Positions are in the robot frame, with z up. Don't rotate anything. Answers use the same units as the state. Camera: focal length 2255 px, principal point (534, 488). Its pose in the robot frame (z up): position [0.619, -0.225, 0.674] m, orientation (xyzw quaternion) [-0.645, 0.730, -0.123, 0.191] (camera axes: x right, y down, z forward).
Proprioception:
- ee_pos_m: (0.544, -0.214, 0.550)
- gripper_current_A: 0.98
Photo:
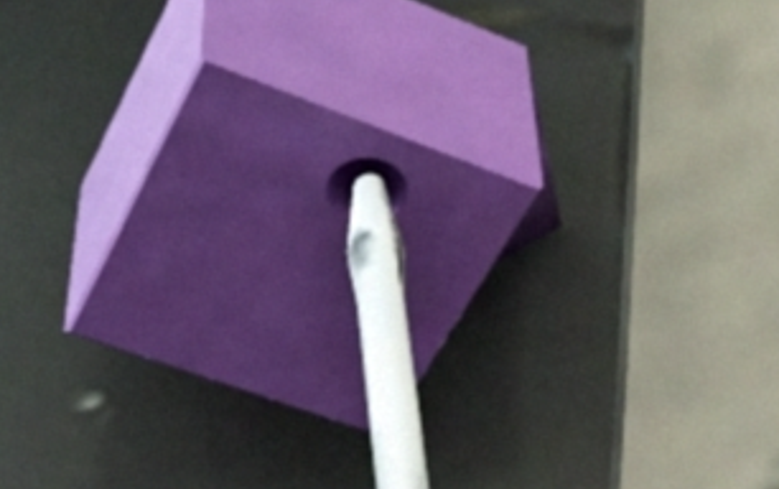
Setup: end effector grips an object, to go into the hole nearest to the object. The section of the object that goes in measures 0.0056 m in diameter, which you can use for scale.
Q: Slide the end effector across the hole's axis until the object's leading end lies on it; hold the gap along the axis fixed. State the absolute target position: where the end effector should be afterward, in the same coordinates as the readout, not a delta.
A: (0.543, -0.213, 0.547)

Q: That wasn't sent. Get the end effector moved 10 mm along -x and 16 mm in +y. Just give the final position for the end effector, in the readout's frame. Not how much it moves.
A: (0.534, -0.198, 0.550)
